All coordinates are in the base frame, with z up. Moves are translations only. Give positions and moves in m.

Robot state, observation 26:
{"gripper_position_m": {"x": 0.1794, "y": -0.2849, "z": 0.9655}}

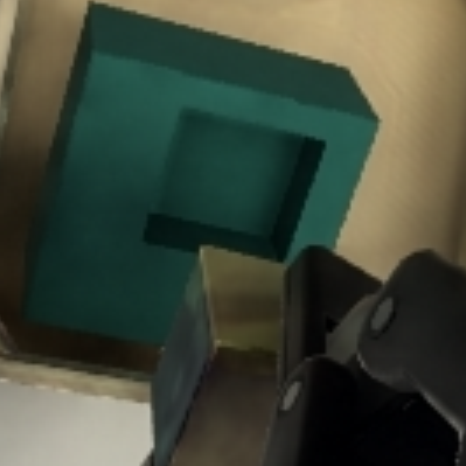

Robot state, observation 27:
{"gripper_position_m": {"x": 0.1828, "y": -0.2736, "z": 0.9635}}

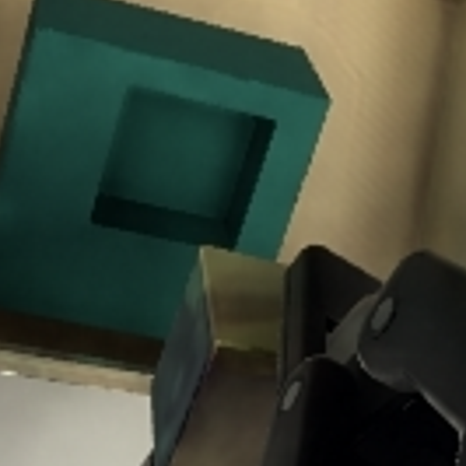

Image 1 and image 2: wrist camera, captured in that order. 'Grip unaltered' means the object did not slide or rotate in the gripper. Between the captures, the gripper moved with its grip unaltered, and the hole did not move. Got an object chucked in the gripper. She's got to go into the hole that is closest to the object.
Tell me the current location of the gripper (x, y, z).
{"x": 0.1828, "y": -0.2736, "z": 0.9635}
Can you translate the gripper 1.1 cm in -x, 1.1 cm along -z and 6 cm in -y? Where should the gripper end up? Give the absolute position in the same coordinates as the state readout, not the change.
{"x": 0.1718, "y": -0.3336, "z": 0.9525}
